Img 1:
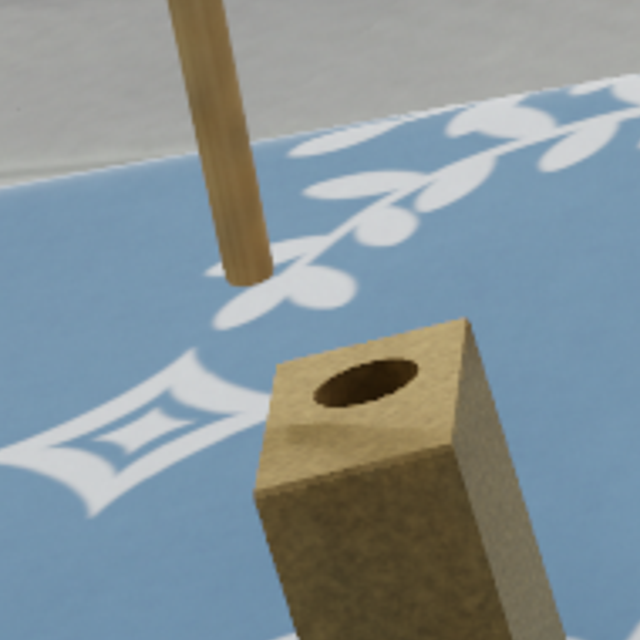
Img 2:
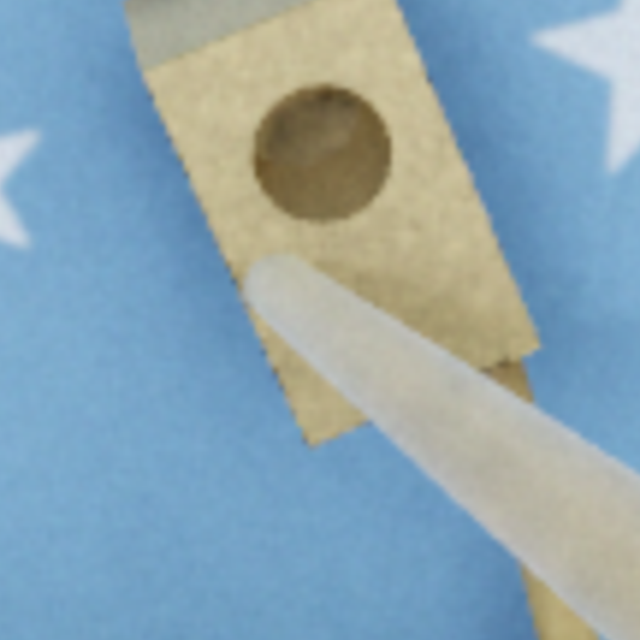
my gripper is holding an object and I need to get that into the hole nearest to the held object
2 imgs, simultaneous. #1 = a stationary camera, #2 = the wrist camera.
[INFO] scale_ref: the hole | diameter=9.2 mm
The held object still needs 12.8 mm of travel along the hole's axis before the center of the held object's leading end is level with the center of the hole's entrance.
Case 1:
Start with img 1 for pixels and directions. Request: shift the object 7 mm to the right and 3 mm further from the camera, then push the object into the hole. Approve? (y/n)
No. Swing the object's tail end 6° to the left and 3° nearer to the camera, pivoting on its leading end. Then make that move, and slide it straight in.
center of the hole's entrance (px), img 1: (366, 382)
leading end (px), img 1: (251, 280)
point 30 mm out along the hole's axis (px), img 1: (265, 57)
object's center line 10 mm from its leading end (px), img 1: (228, 166)
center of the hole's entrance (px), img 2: (322, 154)
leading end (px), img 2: (277, 285)
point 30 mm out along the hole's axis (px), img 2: (366, 239)
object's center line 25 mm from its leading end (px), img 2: (336, 330)
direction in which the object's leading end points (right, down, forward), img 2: [-0.24, -0.11, 0.97]
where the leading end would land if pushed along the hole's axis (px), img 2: (263, 246)
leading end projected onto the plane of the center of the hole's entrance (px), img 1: (294, 418)
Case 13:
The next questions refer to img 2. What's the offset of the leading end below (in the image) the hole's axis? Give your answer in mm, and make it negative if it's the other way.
6
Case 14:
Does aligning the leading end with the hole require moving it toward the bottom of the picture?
no
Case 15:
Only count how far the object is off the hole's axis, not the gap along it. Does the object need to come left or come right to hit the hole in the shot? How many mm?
Right, 4 mm
